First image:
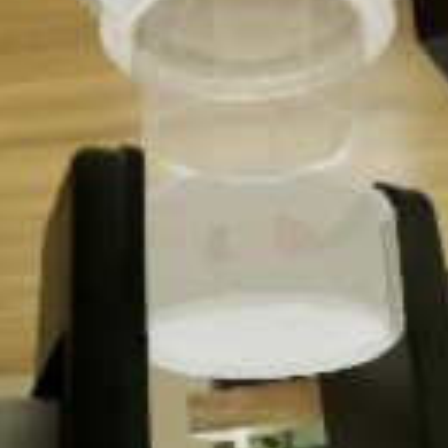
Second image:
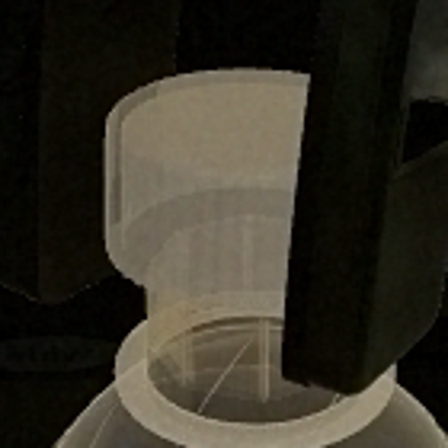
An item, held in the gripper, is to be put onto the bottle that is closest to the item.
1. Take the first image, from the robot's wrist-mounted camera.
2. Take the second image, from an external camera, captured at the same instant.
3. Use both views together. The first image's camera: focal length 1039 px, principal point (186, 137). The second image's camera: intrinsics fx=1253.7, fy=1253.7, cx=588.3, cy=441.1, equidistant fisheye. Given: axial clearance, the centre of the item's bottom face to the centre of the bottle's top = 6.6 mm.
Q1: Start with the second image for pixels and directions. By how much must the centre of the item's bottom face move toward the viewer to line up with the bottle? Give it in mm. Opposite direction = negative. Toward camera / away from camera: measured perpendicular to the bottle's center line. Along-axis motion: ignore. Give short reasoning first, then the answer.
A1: The second image: leading end at (249, 239), bottle at (255, 264)
The first image: leading end at (256, 221), bottle at (249, 140)
Let g be the gap along the axis, d the offset away from the second image's camera, and s the offset to the right in the second image
s ≈ -0.7 mm
In the second image it looks 2.5 mm out along the axis: 0.87 g + 0.49 d = 2.5
In the first image it looks 8.8 mm out along the axis: 0.91 g - 0.41 d - 0.06 s = 8.8
Solving: g = 6.6 mm, d = -6.7 mm
Answer: -6.7
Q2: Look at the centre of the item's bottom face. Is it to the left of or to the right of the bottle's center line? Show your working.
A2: Leading end at (249, 239), bottle at (255, 264)
Gap along the axis ≈ 6.6 mm
Pushed straight on, it lands at (248, 295)
Its miss has a component of 6.8 px to the left
Scale that way ≈ 9.43 px/mm
Offset = 6.8 / 9.43 = 0.7 mm
Answer: Left
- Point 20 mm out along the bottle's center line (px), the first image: (257, 329)
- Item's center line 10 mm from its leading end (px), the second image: (253, 146)
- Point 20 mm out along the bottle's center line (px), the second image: (261, 90)
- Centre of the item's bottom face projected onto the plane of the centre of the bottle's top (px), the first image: (253, 165)
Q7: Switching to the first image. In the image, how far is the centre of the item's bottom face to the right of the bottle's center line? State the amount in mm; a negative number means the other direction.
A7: +0.3
